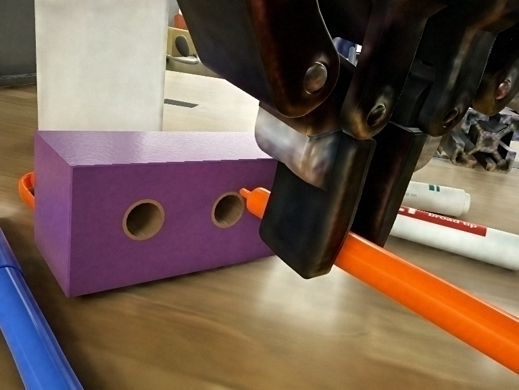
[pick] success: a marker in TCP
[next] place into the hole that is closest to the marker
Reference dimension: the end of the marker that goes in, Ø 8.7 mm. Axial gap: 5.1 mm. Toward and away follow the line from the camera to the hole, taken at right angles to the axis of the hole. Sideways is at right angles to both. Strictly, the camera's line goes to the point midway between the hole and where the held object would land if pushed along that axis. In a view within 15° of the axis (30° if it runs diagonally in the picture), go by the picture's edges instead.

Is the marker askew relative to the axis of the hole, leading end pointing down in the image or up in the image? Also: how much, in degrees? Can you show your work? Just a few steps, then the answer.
Leading end at (241, 190)
50 mm back along its center line: (354, 254)
If it were straight, that would be at (354, 257)
The difference has a component of 2.6 px up in the image
At about 3.98 px/mm, that's 2.6 / 3.98 = 0.7 mm
Its back end leans asin(0.7 / 50) = 1° that way, so its leading end points down in the image
Final answer: 1° down

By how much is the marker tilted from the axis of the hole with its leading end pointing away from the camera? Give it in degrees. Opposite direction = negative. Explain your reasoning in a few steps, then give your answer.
If it were straight, the marker would be seen about 41° from end-on
It's seen about 41° from end-on
Its back end leans 41 - 41 = 0°
Final answer: 0

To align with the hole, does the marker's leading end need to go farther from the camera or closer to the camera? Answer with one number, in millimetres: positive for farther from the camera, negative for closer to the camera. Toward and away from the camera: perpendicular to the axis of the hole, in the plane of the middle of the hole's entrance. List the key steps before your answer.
Leading end at (241, 190), hole at (228, 210)
Gap along the axis ≈ 5.1 mm
Pushed straight in, it lands at (232, 185)
Its miss has a component of 9.3 px closer to the camera
Scale that way ≈ 2.23 px/mm
Offset = 9.3 / 2.23 = 4.2 mm
Final answer: 4.2

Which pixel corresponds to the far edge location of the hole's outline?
(238, 216)

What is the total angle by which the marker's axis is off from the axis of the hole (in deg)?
1
